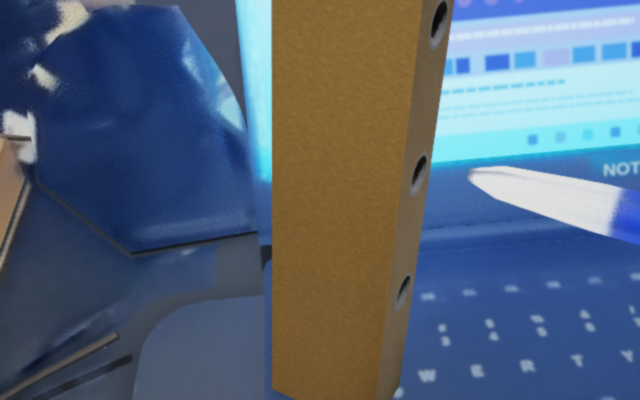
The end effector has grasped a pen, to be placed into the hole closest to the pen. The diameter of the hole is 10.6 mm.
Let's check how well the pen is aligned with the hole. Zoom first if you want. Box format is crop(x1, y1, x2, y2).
crop(350, 0, 640, 290)
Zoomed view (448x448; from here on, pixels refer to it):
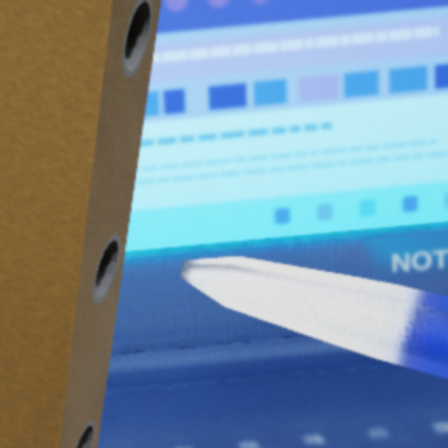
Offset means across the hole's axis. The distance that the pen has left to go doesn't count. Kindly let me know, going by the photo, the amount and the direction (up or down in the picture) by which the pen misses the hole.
Up, 4 mm
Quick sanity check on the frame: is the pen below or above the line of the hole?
Above
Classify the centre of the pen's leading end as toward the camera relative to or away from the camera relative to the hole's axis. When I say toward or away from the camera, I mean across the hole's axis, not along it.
Toward
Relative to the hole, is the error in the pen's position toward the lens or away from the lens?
Toward the lens
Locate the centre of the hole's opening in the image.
[106, 269]
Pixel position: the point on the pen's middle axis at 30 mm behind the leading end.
[372, 318]
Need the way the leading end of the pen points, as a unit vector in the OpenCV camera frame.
[-0.87, -0.27, 0.42]
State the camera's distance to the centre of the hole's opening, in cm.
18.2 cm
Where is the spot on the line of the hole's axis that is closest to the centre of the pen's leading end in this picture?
[181, 290]
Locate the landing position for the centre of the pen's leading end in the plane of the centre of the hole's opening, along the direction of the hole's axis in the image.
[106, 247]
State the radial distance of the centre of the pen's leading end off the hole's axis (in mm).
5 mm
